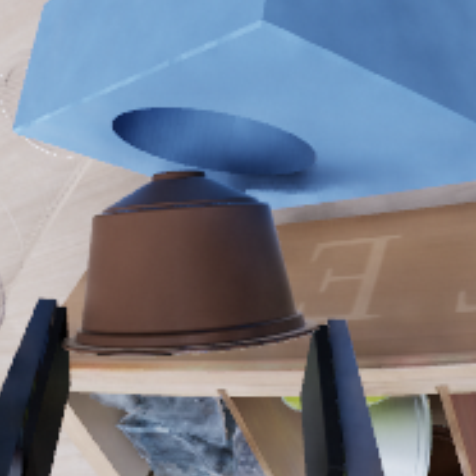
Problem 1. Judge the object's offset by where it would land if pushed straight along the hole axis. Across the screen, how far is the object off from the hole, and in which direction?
6.4 mm to the left
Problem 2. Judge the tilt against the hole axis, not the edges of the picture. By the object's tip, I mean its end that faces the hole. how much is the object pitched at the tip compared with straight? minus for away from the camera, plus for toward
+9°
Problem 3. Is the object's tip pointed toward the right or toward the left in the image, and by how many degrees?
Toward the left, 14°
